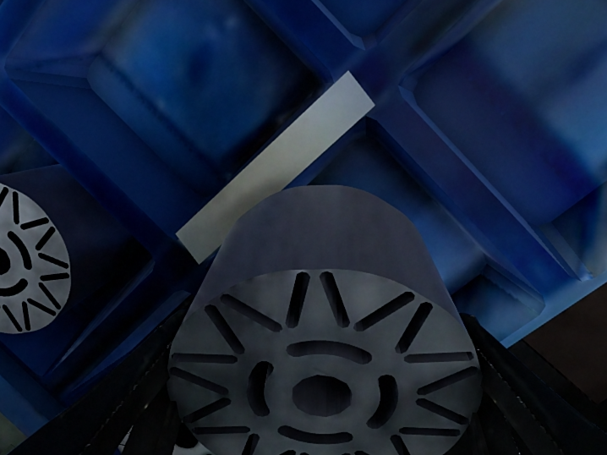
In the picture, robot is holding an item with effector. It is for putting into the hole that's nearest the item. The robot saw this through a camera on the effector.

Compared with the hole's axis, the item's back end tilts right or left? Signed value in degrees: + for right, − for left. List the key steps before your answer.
Leading end at [323, 280]
30 mm back along its center line: [322, 356]
If it were straight, that would be at [312, 339]
The difference has a component of 10.3 px right
At about 3.75 px/mm, that's 10.3 / 3.75 = 2.7 mm
Its back end leans asin(2.7 / 30) = 5° that way, so its leading end points left
Answer: +5
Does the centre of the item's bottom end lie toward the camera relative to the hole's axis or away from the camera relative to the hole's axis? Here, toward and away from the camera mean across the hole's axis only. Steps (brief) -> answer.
Leading end at [323, 280], hole at [365, 285]
Gap along the axis ≈ 22.8 mm
Pushed straight in, it lands at [328, 252]
Its miss has a component of 29.8 px toward the camera
Scale that way ≈ 2.2 px/mm
Offset = 29.8 / 2.2 = 13.5 mm
Answer: toward
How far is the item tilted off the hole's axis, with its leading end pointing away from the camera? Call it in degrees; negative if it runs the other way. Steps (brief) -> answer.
If it were straight, the item would be seen about 30° from end-on
It's seen about 40° from end-on
Its back end leans 40 - 30 = 10° away from the camera, so its leading end points toward the camera
Answer: -10
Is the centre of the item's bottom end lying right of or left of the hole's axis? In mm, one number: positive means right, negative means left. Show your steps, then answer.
Leading end at [323, 280], hole at [365, 285]
Gap along the axis ≈ 22.8 mm
Pushed straight in, it lands at [328, 252]
Its miss has a component of 39.0 px left
Scale that way ≈ 2.39 px/mm
Offset = 39.0 / 2.39 = 16.3 mm
Answer: -16.3
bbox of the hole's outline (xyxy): [199, 108, 553, 433]
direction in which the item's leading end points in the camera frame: [0.03, -0.36, 0.93]
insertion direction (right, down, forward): [0.12, -0.18, 0.98]
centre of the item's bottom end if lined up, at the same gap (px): [367, 320]
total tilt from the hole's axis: 12°
